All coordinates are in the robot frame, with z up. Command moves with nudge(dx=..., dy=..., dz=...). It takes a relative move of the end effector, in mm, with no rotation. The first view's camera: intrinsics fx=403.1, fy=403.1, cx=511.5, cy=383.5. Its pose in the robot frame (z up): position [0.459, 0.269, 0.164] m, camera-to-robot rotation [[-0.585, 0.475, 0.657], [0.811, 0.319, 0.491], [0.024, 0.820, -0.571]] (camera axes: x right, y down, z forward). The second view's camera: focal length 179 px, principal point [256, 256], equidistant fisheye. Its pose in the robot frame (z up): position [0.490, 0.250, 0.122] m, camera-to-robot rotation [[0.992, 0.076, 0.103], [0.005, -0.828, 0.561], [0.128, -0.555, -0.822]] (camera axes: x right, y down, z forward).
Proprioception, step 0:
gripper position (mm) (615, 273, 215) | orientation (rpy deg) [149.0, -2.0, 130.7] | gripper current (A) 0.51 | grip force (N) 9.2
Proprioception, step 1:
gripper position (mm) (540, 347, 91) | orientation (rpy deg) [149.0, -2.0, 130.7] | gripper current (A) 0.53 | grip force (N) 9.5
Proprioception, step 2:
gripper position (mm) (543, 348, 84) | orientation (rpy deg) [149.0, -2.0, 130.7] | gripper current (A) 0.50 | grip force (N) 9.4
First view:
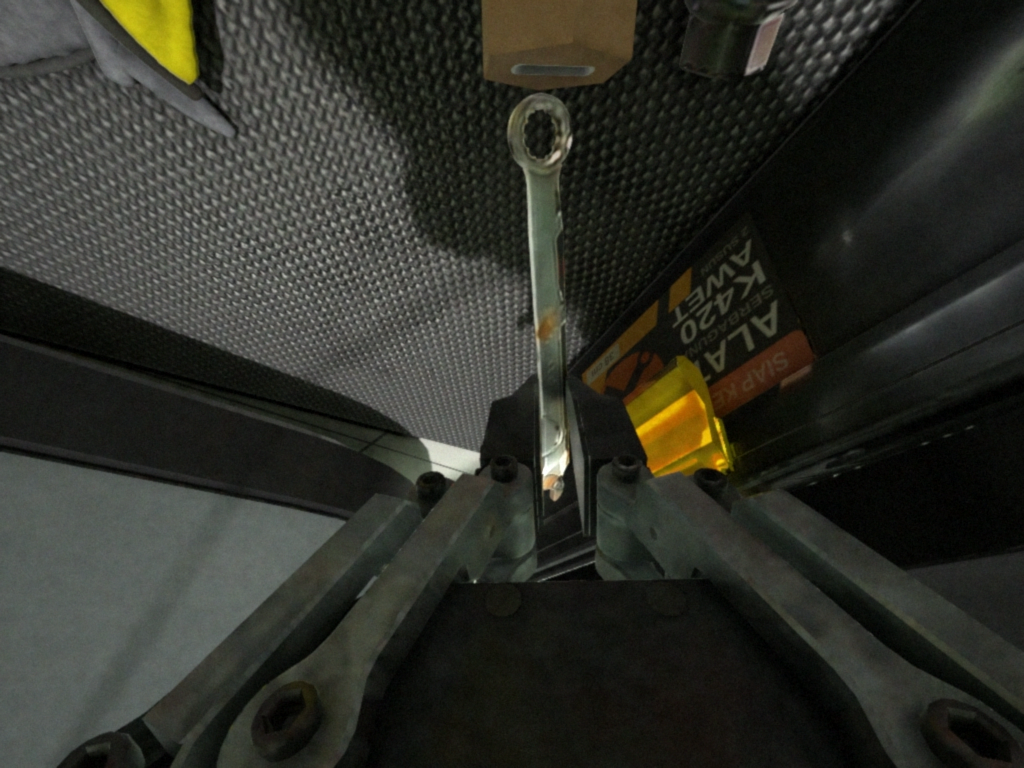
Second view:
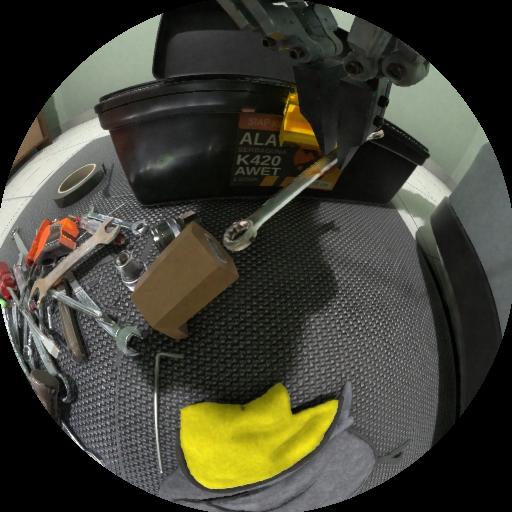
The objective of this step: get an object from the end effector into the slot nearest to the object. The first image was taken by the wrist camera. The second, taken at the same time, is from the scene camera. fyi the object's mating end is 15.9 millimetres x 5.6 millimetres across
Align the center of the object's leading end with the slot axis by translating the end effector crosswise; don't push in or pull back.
nudge(dx=-2, dy=2, dz=0)
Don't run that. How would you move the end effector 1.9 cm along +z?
nudge(dx=0, dy=0, dz=19)
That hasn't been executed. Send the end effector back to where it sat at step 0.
nudge(dx=72, dy=-75, dz=131)
